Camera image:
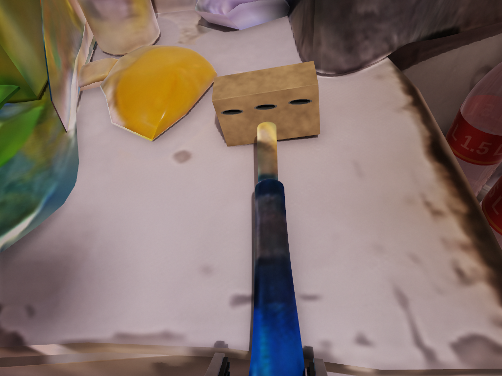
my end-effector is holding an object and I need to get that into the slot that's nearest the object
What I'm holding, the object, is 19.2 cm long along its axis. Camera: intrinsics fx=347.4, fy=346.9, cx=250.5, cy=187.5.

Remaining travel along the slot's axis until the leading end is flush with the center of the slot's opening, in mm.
14.9 mm

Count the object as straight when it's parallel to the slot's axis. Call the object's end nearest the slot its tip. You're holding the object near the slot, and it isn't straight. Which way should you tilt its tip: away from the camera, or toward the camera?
away

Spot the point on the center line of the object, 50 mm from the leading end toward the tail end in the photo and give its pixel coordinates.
[268, 184]

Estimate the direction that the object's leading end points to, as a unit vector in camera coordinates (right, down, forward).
[0.00, -0.87, 0.49]

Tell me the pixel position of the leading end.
[266, 121]

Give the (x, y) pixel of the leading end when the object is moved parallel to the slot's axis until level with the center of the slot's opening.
[265, 108]

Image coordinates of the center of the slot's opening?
[265, 107]

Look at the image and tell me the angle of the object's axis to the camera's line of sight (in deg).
50°

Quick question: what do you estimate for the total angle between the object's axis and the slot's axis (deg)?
9°
